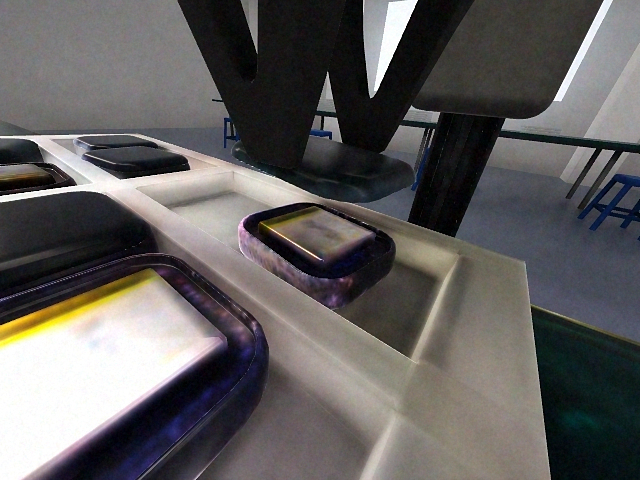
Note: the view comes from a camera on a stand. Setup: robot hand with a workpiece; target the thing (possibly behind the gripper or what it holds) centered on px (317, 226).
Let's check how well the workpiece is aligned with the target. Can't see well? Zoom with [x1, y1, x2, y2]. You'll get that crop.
[160, 40, 480, 360]
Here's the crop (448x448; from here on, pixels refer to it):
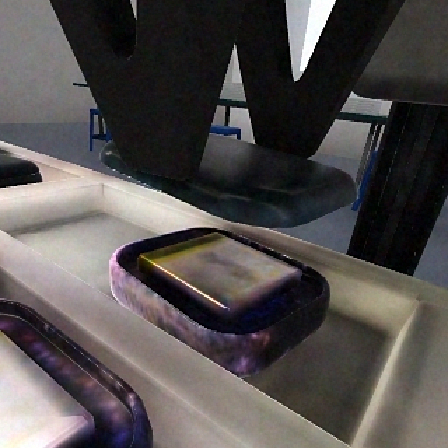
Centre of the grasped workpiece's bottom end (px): (229, 175)
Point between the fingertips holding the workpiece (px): (233, 163)
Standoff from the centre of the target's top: 19.4 mm
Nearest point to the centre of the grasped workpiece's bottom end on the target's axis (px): (228, 175)
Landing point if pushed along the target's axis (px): (221, 260)

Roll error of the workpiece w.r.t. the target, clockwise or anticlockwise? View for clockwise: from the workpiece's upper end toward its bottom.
Anticlockwise

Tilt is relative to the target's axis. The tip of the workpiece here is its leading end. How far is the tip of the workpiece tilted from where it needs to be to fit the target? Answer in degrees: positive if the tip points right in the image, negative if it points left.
-3°

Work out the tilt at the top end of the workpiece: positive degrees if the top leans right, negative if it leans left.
+3°

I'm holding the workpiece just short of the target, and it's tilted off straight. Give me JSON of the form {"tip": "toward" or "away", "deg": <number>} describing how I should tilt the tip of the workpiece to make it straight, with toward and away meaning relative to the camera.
{"tip": "toward", "deg": 3}

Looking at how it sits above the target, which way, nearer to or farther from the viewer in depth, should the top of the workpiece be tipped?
Away from the viewer
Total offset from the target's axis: 0.2 mm
